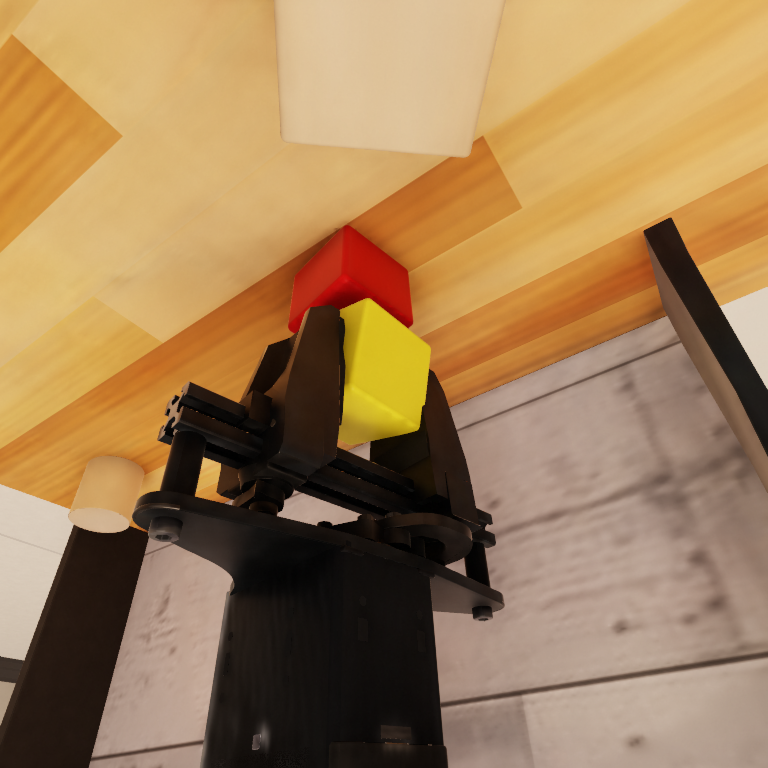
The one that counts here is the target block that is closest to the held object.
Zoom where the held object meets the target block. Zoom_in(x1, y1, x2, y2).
zoom_in(210, 210, 490, 490)
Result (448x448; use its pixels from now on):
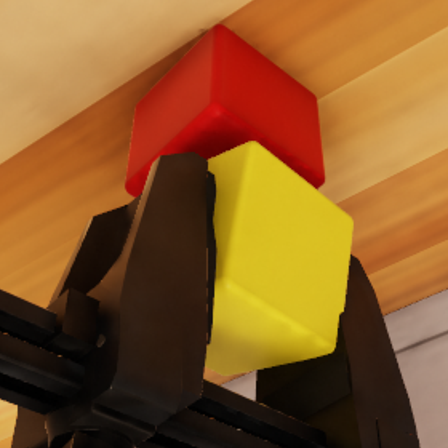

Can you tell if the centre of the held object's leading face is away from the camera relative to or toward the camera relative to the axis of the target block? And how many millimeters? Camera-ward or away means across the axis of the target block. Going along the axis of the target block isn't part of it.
Toward, 3 mm

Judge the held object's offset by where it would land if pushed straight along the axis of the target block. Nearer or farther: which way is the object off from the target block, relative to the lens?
Nearer

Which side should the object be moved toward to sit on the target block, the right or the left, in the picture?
left

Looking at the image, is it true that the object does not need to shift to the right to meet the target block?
Yes

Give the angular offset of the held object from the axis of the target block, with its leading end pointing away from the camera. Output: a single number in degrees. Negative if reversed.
-12.6

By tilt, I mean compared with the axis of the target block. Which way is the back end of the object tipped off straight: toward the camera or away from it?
The back end is tipped away from the camera.

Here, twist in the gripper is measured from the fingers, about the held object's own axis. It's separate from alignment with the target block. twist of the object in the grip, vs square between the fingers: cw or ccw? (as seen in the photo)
cw

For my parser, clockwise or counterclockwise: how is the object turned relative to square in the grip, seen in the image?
clockwise

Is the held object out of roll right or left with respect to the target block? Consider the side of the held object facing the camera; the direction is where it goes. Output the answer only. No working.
Right

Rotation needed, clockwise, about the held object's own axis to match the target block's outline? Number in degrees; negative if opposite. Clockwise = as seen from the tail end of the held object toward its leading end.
-6.1

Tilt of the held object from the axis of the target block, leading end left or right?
Right

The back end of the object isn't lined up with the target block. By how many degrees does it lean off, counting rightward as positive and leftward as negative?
-9.5°
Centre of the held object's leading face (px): (250, 201)
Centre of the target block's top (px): (225, 189)
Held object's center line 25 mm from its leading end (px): (229, 316)
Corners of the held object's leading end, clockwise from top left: (143, 184), (253, 135), (356, 217), (247, 253)
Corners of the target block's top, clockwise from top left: (121, 193), (215, 106), (329, 184), (233, 257)
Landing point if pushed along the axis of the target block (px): (249, 179)
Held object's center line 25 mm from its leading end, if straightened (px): (252, 301)
